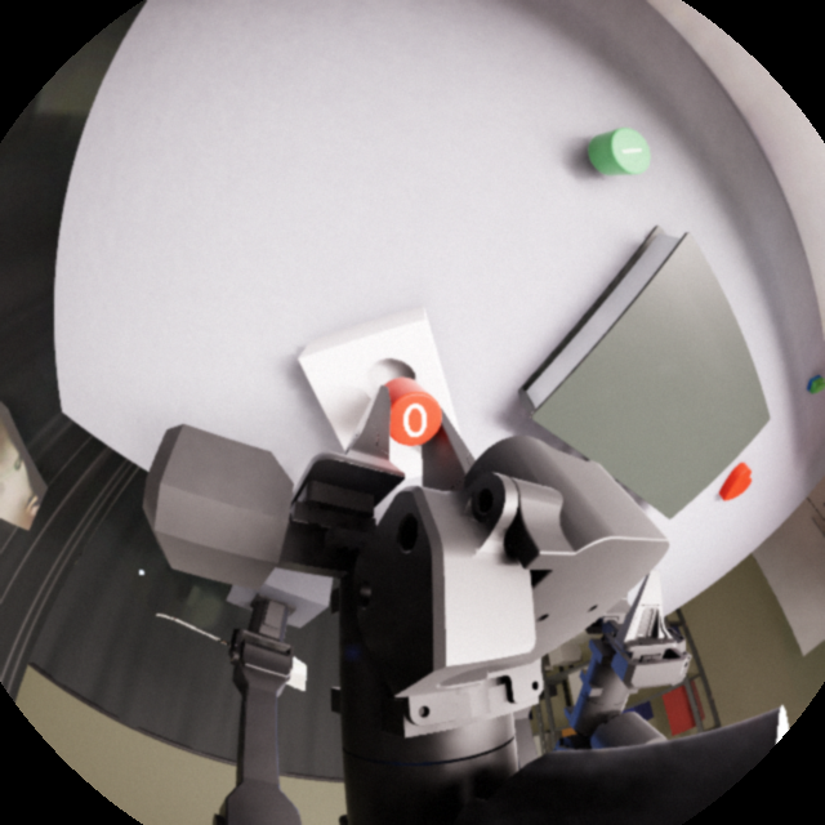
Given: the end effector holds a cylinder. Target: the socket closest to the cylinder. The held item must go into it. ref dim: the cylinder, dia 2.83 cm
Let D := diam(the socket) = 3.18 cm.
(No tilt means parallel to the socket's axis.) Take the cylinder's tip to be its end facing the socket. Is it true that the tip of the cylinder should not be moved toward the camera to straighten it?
No
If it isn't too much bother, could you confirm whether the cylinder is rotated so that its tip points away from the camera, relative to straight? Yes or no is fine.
Yes
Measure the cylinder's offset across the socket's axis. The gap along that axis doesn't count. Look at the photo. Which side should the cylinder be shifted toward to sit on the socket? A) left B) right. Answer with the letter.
A
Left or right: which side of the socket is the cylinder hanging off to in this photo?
right
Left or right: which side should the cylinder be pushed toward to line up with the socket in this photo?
left
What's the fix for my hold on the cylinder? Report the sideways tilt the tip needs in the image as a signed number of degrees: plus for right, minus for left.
15.7°
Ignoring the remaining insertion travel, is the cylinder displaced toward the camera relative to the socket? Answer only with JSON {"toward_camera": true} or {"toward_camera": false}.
{"toward_camera": false}
